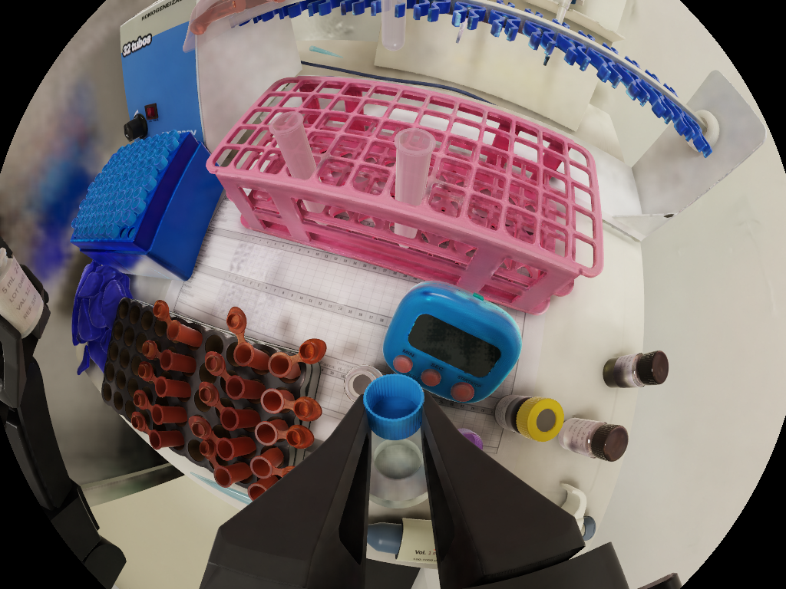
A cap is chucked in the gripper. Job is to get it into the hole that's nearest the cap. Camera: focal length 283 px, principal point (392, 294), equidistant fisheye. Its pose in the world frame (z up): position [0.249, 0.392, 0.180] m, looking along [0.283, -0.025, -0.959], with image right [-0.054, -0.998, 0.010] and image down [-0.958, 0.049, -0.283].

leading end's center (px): (395, 417)
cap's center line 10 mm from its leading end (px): (394, 402)
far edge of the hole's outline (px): (396, 437)

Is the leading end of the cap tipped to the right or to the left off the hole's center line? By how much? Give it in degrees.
right, 1°

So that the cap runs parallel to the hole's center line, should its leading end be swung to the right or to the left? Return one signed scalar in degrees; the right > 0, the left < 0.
-1
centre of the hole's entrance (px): (397, 457)

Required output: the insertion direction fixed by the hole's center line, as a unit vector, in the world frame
[-0.66, 0.00, -0.75]

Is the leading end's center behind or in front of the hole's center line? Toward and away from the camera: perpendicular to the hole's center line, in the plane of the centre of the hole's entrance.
in front

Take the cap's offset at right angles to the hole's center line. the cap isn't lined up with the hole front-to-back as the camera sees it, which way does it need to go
back, away from the camera
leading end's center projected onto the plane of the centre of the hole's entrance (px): (397, 460)
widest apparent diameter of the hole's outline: 49 px
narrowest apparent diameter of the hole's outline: 41 px

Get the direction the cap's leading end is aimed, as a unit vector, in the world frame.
[-0.66, -0.02, -0.75]
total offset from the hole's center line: 2 mm
